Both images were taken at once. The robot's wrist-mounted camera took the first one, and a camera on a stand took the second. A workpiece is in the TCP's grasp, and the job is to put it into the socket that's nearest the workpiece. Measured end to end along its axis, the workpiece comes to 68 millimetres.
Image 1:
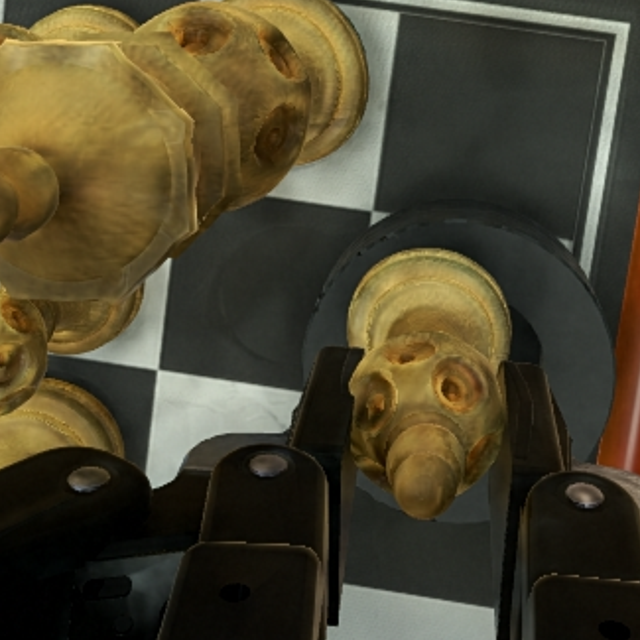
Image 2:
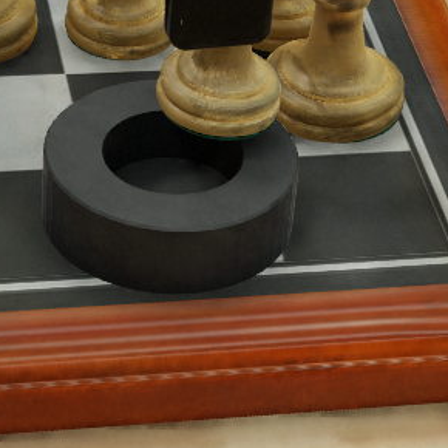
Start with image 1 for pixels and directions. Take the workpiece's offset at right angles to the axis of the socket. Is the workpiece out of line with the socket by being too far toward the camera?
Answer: Yes
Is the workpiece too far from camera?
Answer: No
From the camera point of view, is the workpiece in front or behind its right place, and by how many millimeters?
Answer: In front, 11.8 mm
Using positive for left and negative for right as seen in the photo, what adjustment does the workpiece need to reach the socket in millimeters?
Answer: -5.6 mm
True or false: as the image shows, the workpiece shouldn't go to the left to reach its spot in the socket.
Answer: True
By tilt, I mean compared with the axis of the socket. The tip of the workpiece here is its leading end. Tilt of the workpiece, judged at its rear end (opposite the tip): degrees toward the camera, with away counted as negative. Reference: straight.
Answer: 3°
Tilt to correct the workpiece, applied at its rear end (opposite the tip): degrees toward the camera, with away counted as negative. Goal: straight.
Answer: -3°
